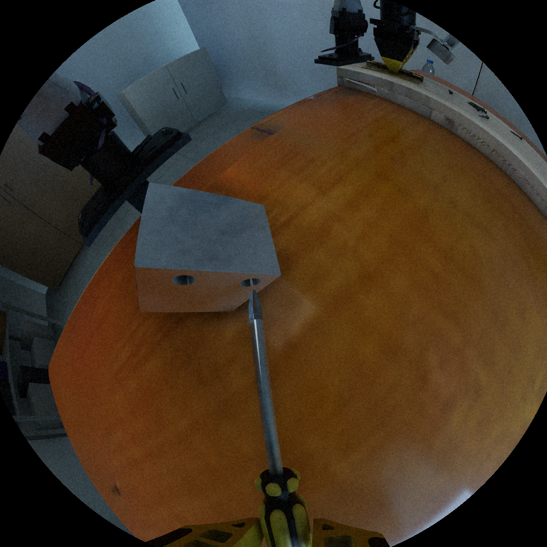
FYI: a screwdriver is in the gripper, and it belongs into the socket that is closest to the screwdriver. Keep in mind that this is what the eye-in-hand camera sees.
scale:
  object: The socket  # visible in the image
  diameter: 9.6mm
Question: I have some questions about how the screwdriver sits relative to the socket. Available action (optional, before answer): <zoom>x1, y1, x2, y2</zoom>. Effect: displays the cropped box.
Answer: <zoom>180, 240, 310, 370</zoom>
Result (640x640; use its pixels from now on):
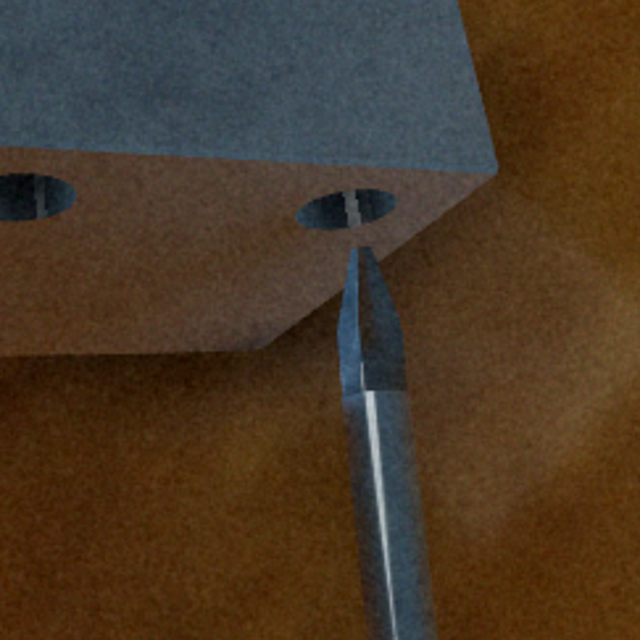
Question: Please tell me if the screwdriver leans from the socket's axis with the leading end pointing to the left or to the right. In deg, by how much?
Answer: 5.0° right
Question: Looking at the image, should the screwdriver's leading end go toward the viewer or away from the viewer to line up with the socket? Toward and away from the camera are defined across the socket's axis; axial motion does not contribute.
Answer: Away
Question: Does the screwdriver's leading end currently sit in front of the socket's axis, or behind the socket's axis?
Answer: In front
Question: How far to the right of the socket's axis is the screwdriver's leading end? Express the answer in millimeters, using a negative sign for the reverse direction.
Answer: 0.7
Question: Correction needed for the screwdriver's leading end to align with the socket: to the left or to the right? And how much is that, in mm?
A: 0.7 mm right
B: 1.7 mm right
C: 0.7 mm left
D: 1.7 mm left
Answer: C
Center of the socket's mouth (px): [346, 210]
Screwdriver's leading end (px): [361, 248]
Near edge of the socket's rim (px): [342, 191]
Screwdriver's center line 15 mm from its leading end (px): [378, 420]
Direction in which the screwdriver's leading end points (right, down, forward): [-0.12, -0.92, 0.38]
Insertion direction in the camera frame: [-0.21, -0.90, 0.38]
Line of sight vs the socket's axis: 69.1°
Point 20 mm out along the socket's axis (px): [386, 421]
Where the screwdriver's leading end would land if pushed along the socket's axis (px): [349, 188]
